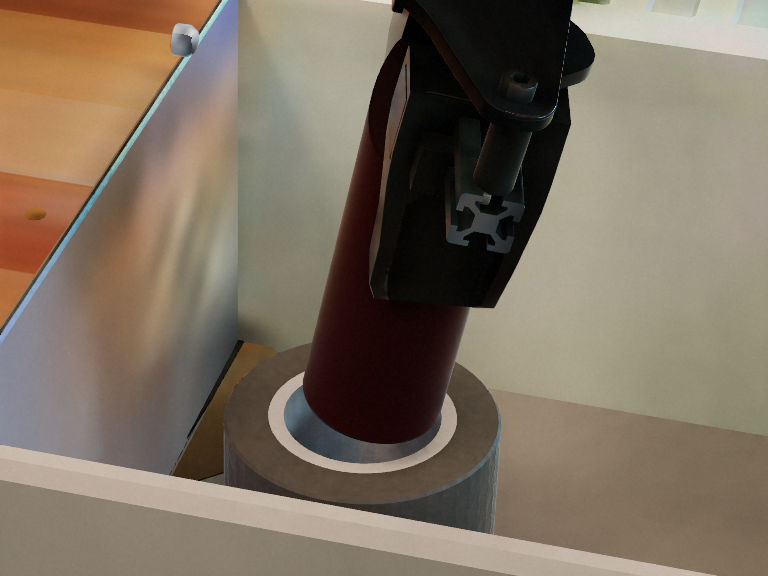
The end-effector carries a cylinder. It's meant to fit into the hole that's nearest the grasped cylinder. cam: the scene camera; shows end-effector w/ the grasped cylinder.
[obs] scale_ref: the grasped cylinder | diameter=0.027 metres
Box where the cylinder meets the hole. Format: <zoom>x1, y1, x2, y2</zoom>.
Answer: <zoom>180, 270, 460, 550</zoom>
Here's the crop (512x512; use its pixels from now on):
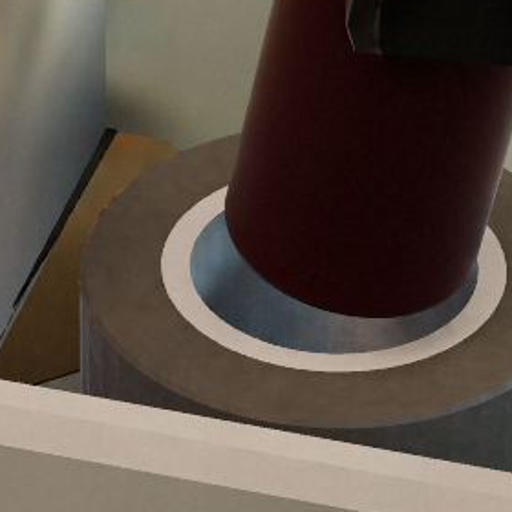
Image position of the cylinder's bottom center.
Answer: (349, 232)
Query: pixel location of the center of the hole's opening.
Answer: (334, 266)
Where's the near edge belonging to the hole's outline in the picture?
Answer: (330, 354)
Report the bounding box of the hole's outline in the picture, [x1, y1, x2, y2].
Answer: [189, 182, 478, 354]
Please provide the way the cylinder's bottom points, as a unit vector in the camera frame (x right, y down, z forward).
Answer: [-0.20, 0.76, 0.61]
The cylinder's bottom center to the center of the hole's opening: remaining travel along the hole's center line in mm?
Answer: 6.9 mm
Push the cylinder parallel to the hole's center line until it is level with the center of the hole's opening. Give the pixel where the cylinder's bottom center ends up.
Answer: (348, 286)
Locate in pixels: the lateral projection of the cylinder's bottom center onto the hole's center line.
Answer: (335, 212)
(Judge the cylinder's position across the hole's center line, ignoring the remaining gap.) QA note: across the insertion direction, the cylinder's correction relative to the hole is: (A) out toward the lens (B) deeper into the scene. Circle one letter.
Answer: B
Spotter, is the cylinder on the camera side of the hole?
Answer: Yes
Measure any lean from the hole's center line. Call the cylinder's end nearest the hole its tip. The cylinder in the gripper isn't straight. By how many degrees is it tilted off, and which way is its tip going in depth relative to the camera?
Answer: 4.8°, tip away from the camera
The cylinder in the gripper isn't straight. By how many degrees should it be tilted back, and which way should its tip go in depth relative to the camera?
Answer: 4.8°, tip toward the camera
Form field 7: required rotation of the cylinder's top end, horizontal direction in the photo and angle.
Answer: Left, 9.7°
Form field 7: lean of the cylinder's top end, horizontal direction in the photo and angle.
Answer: Right, 9.7°
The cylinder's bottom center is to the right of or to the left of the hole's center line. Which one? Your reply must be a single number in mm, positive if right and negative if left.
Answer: 1.5
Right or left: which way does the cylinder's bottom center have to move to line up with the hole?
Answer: left
